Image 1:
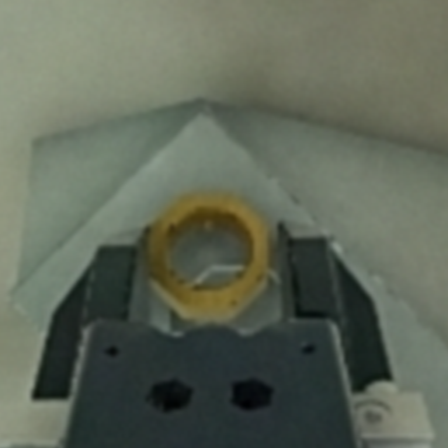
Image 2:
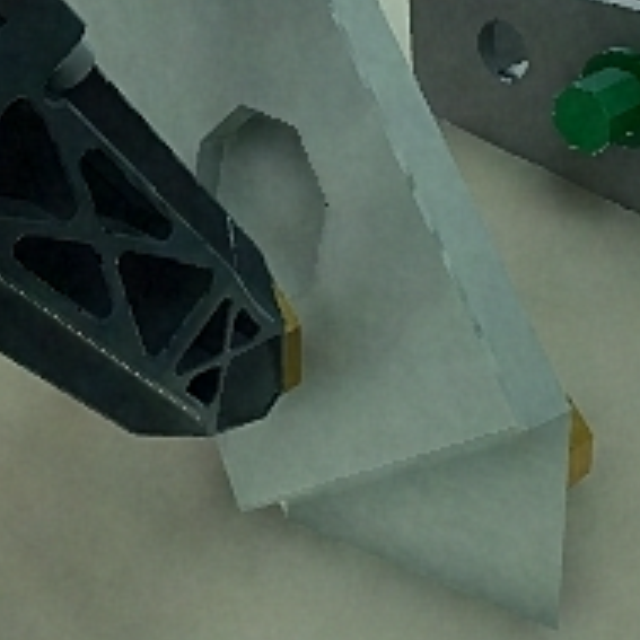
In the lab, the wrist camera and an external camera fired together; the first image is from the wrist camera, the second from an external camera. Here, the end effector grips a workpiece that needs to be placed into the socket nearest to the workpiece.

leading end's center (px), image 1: (208, 265)
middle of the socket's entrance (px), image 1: (239, 335)
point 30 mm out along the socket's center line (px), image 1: (245, 324)
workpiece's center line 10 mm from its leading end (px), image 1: (207, 247)
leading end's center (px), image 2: (244, 316)
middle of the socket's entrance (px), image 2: (252, 208)
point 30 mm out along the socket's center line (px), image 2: (100, 230)
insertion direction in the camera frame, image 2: [0.78, -0.09, 0.62]
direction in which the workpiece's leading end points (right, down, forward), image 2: [0.77, -0.32, 0.55]
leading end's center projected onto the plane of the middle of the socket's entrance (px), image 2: (265, 311)
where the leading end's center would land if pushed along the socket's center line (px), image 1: (208, 268)
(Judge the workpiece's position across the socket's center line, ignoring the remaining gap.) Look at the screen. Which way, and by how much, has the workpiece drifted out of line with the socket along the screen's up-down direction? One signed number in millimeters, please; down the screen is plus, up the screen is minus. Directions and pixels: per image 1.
-16.1 mm
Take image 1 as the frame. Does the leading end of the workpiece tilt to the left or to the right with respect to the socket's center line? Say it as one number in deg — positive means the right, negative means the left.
2
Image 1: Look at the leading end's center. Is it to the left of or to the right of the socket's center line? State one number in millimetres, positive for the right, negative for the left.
-7.3
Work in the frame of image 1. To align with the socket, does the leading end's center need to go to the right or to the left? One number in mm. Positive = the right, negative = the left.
7.3
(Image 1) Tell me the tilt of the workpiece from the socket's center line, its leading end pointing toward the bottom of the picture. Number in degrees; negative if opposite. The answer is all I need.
14
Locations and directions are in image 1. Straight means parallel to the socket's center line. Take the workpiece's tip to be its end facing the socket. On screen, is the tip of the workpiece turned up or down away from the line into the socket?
down
